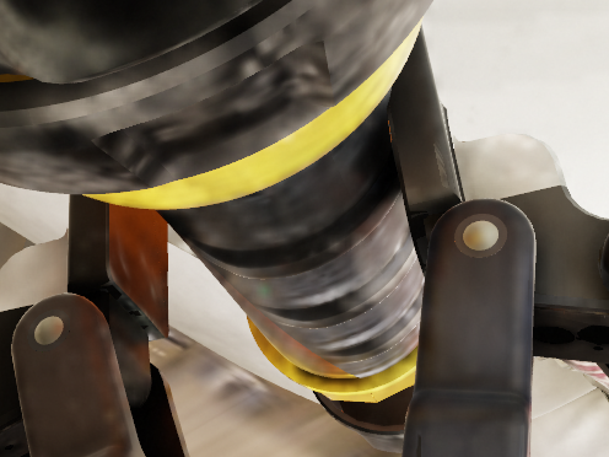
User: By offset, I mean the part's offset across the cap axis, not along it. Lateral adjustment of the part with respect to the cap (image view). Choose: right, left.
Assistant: Right

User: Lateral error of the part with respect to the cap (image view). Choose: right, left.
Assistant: Left

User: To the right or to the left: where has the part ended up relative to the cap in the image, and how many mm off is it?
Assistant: To the left, 5.1 mm

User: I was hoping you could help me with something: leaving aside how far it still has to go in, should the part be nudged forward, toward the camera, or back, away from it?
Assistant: forward

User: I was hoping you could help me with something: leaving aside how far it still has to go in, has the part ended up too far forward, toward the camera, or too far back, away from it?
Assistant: back

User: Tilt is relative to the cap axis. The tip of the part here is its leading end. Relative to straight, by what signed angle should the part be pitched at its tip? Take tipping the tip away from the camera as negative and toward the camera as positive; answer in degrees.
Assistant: +11°

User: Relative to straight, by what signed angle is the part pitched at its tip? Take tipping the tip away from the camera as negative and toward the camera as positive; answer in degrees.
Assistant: -11°

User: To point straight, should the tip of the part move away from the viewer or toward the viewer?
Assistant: toward
